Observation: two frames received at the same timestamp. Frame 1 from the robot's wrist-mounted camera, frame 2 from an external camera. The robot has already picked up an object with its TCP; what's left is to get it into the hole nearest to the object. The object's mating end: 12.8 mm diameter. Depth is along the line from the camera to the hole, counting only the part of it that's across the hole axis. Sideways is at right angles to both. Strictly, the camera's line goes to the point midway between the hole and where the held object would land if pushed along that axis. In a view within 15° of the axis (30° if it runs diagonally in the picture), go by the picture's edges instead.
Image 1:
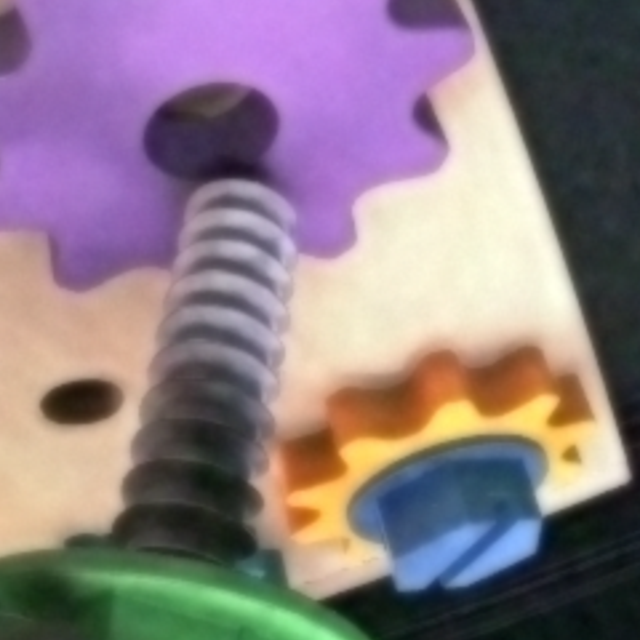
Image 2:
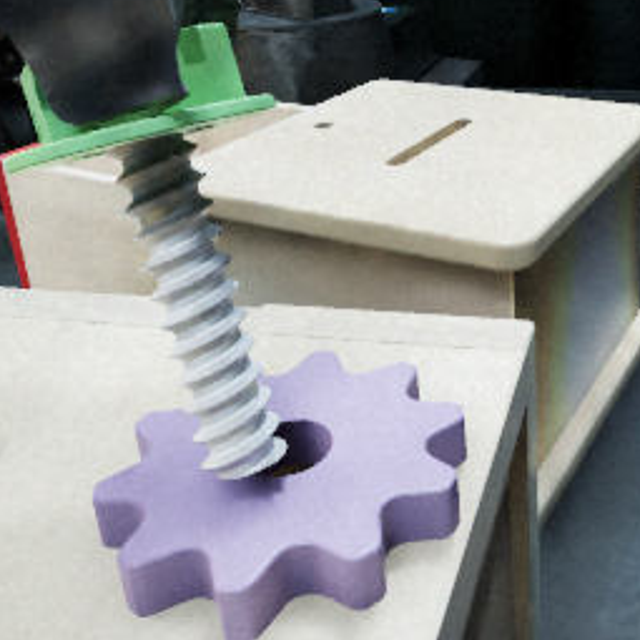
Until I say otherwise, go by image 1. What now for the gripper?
Tilt the object's rear end 18.0° right and 8.0° away from the camera, pivoting on its leading end. Shift the object 0.7 mm left and 8.4 mm towards the camera. Then push it straight in.
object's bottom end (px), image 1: [240, 214]
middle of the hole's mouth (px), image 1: [211, 134]
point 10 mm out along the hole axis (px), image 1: [232, 212]
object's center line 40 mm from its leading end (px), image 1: [173, 574]
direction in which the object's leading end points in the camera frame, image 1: [0.17, -0.74, 0.65]
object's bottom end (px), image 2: [250, 461]
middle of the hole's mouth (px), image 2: [287, 446]
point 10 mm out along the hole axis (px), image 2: [279, 389]
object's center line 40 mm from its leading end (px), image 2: [167, 187]
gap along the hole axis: 3.7 mm
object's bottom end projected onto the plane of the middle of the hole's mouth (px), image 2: [253, 483]
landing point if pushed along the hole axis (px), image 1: [233, 187]
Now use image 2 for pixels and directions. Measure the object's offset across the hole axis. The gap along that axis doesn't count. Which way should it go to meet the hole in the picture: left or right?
Right
